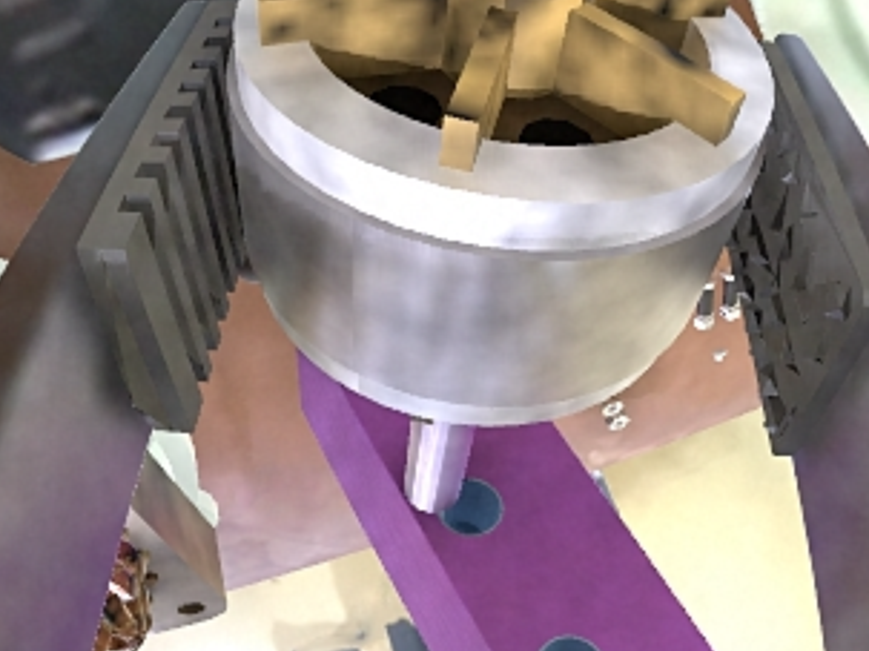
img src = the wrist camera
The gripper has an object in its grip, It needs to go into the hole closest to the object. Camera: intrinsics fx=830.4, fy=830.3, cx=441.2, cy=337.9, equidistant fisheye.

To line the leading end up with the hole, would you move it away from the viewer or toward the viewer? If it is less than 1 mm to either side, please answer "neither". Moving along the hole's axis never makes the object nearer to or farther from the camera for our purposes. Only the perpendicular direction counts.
away
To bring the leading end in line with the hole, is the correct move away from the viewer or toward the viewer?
away
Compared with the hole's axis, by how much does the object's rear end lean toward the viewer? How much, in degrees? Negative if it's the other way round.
+3.8
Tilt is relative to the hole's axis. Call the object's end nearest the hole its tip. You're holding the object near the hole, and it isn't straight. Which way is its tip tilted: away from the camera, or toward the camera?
away
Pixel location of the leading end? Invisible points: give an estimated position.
(432, 487)
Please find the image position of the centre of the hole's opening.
(469, 506)
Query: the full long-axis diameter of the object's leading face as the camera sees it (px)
55
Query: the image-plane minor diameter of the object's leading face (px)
49
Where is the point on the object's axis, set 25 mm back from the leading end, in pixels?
(445, 413)
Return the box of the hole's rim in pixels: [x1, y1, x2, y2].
[438, 480, 500, 533]
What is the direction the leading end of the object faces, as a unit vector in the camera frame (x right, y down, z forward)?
[-0.09, 0.60, 0.79]
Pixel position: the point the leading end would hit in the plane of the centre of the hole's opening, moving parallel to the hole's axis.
(428, 512)
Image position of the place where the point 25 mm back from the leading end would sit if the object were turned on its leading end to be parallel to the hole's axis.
(445, 404)
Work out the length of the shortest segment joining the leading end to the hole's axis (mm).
7.9
